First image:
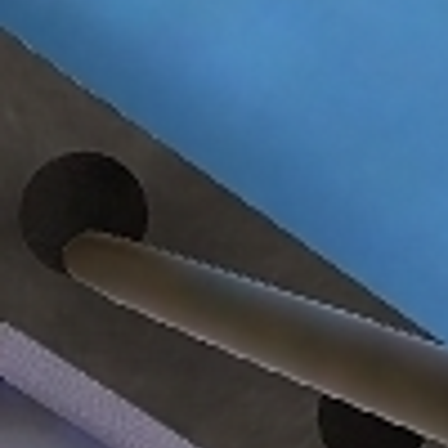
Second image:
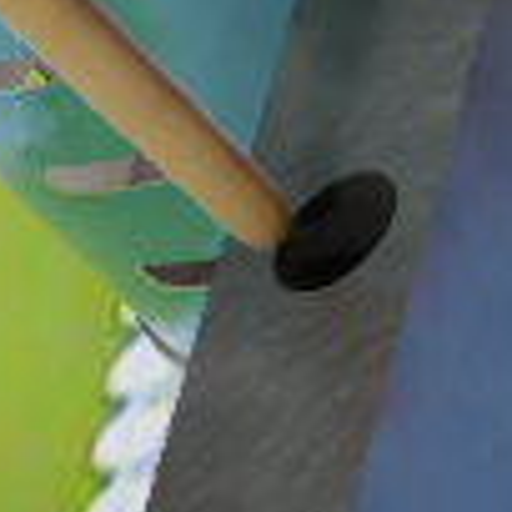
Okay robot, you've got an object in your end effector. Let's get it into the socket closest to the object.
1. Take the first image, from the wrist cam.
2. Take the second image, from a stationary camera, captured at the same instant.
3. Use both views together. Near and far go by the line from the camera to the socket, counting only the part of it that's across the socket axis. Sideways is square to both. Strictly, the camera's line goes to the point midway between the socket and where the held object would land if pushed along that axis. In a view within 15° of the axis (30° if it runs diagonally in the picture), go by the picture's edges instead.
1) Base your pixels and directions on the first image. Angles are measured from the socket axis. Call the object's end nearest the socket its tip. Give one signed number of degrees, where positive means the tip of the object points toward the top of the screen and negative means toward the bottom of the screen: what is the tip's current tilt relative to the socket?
2
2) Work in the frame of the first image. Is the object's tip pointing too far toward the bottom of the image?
No
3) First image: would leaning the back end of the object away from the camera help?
yes
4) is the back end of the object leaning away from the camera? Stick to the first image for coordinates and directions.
no
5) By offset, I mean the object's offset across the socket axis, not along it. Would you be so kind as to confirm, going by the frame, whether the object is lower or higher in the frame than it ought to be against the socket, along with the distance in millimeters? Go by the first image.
Lower, 3 mm
